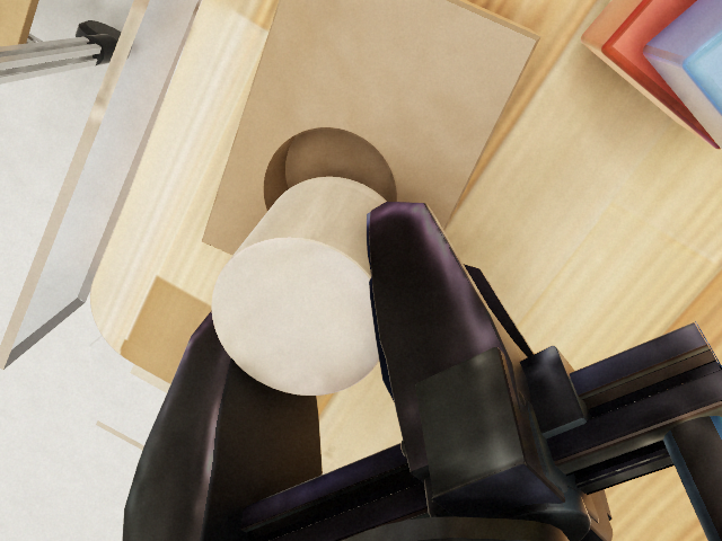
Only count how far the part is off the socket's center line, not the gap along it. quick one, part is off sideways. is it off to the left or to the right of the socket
to the right
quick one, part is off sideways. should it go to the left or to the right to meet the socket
to the left
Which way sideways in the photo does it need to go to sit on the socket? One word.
left
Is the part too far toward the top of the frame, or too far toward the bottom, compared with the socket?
Too far toward the bottom
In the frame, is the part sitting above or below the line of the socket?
Below
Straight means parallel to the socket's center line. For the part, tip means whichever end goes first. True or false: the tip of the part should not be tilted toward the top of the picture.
True
